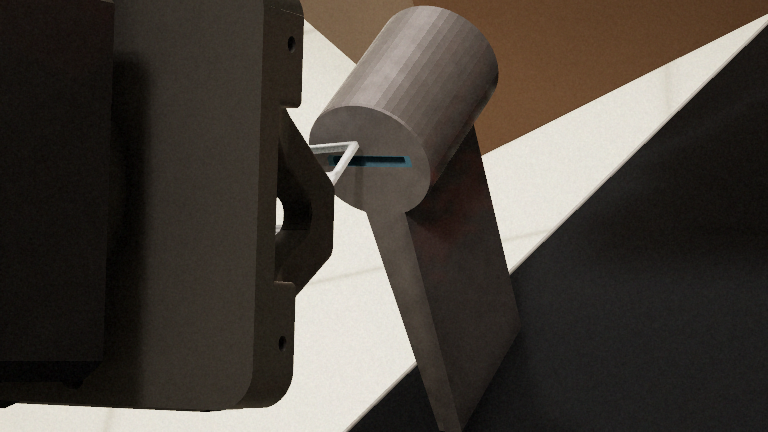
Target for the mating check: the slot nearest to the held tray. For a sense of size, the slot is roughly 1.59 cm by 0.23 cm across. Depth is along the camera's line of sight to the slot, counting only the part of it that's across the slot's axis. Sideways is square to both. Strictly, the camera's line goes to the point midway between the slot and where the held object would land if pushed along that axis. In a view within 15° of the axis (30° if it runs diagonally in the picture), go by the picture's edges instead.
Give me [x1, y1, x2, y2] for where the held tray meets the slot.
[240, 10, 490, 260]
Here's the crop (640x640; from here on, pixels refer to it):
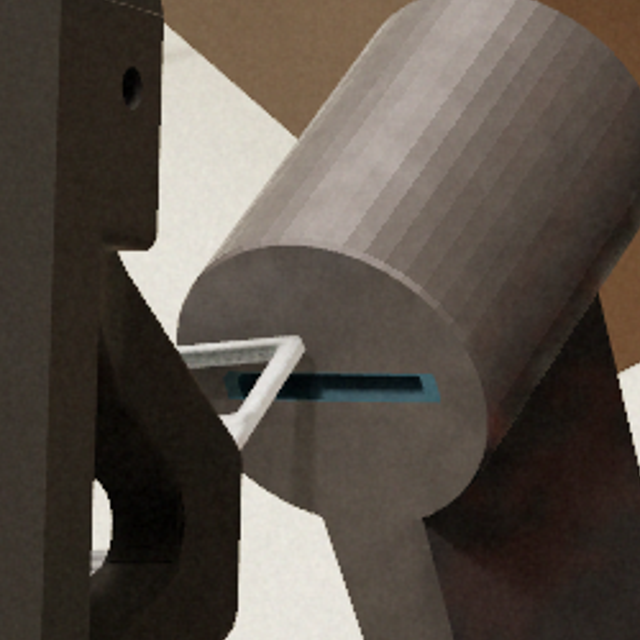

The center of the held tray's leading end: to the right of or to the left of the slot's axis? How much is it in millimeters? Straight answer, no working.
Left, 8.5 mm

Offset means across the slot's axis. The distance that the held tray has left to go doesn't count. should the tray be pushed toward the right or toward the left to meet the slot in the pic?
toward the right

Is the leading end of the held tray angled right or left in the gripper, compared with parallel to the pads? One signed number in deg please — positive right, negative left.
1.1

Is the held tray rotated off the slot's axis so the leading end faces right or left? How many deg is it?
Left, 1.2°

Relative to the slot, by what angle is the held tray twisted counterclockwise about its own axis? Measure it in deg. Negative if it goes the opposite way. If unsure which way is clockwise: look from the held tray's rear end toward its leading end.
5.8

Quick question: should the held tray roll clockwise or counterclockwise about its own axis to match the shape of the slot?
Clockwise

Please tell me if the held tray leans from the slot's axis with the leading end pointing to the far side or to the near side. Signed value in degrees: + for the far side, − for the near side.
-1.3

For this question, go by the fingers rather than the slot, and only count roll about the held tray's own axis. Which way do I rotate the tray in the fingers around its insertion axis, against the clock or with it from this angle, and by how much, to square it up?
With the clock, 5.7°

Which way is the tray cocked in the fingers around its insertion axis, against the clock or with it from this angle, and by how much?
Against the clock, 5.7°
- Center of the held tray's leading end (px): (222, 347)
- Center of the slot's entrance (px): (330, 386)
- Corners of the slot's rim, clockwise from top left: (235, 373), (419, 375), (426, 400), (243, 398)
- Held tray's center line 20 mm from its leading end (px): (118, 502)
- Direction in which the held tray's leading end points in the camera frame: [0.37, -0.60, 0.71]
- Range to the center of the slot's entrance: 52.5 cm
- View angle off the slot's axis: 42.6°
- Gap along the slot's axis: 2.1 mm
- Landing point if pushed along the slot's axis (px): (233, 332)
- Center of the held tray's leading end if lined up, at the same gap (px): (319, 402)
